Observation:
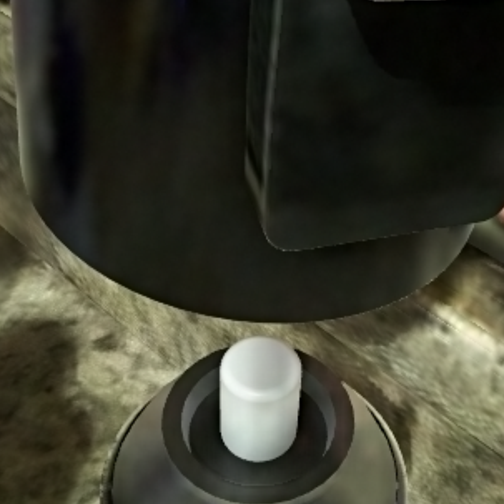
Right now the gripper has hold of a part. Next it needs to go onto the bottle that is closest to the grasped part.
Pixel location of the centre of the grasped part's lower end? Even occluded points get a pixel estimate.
(257, 154)
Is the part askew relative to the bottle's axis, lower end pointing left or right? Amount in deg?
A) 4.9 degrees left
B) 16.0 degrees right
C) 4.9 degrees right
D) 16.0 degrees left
A
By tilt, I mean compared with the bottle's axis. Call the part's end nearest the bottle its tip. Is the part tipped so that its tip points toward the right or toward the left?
Its tip points toward the left.
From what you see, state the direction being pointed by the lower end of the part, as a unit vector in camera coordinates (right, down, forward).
[-0.17, 0.73, 0.67]
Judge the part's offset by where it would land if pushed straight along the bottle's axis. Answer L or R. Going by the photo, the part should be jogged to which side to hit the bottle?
R
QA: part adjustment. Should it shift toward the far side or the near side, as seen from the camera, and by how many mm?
Far side, 2 mm
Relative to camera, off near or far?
Near
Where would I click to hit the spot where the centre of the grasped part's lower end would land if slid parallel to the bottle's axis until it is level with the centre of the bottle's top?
(251, 376)
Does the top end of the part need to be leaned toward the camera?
Yes
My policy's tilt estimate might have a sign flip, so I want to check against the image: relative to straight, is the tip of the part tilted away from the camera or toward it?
The tip is tilted toward the camera.
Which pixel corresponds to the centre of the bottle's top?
(261, 363)
